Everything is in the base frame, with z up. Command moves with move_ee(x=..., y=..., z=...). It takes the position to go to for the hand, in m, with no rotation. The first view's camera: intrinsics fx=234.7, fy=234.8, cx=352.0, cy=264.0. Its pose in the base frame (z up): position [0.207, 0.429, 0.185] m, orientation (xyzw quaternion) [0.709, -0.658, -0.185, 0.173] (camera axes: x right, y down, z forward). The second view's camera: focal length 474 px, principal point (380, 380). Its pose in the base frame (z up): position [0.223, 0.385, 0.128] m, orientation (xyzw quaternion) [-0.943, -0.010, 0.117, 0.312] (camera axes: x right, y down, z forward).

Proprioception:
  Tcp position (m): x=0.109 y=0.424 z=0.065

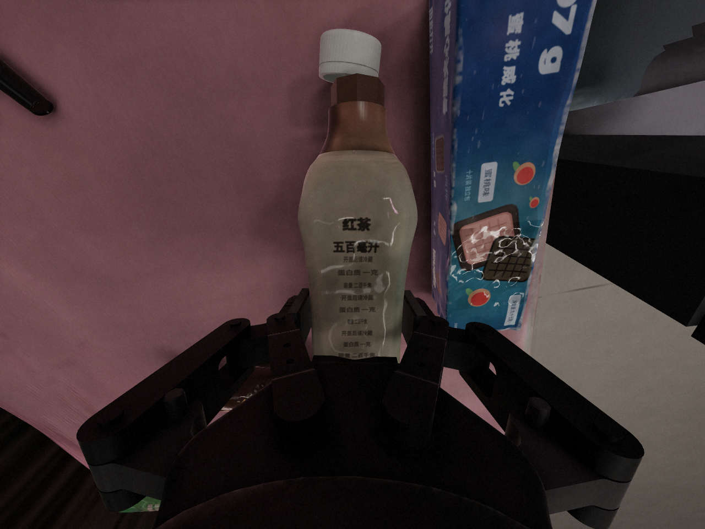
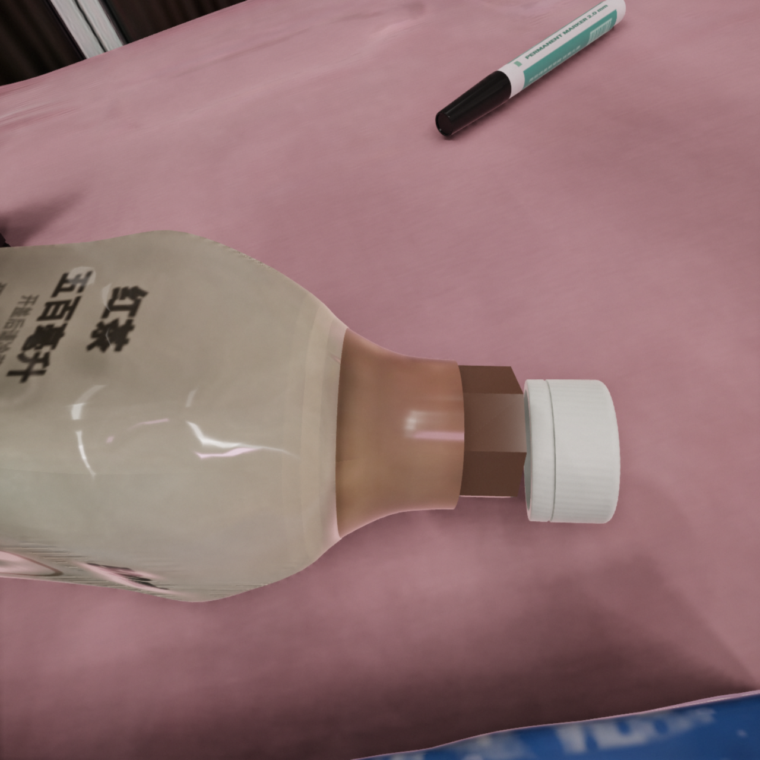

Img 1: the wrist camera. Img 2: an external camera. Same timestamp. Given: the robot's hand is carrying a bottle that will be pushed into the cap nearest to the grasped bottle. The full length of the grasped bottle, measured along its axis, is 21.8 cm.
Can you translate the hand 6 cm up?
move_ee(x=0.109, y=0.424, z=0.125)
